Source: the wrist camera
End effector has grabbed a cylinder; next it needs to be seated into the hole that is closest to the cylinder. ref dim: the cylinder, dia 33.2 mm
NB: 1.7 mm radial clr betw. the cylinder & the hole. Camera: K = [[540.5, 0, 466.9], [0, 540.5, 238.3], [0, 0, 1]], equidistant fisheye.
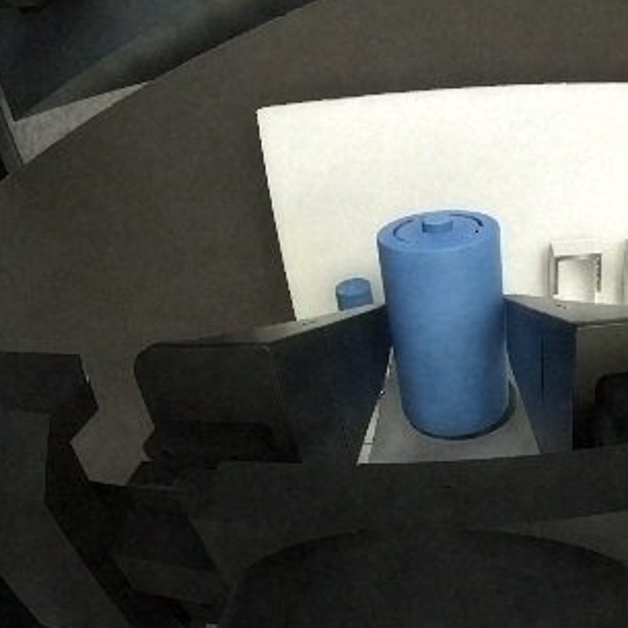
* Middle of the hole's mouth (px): (460, 400)
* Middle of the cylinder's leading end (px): (455, 403)
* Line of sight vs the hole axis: 51 degrees
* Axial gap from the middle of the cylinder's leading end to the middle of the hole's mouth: 1.9 mm

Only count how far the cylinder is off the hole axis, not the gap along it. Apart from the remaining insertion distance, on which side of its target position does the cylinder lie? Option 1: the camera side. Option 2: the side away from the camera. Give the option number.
1

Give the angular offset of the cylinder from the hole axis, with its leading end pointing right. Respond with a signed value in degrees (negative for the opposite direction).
-1
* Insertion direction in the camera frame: [0.09, 0.92, 0.38]
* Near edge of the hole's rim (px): (466, 439)
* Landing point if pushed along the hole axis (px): (456, 408)

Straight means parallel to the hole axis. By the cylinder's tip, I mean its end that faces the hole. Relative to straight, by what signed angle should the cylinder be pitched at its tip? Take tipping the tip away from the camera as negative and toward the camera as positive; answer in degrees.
-3°

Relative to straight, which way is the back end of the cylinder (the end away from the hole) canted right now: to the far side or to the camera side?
Far side
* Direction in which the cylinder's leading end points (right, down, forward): [0.07, 0.94, 0.34]
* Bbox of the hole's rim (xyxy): [404, 367, 517, 440]
